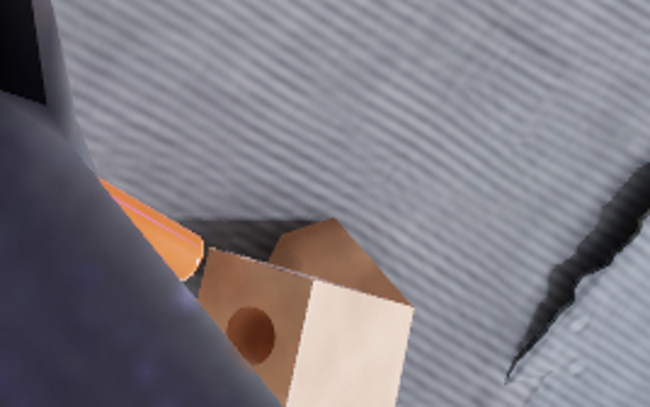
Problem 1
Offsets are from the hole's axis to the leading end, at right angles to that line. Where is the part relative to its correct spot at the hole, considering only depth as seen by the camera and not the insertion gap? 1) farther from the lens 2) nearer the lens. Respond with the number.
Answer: 1
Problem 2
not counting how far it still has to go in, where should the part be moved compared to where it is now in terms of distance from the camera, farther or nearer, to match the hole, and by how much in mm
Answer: nearer, 4.5 mm
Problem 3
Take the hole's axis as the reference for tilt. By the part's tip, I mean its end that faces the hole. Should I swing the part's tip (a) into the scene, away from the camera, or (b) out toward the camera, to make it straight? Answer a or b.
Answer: a
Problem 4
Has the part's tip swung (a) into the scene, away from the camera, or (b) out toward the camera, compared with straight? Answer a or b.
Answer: b
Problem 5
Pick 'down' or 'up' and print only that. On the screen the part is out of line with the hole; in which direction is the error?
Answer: up
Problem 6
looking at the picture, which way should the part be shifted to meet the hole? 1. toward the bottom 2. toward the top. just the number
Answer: 1
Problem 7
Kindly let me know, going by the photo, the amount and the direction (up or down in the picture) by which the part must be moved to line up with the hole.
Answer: Down, 9.8 mm
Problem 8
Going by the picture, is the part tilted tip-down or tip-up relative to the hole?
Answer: tip-down
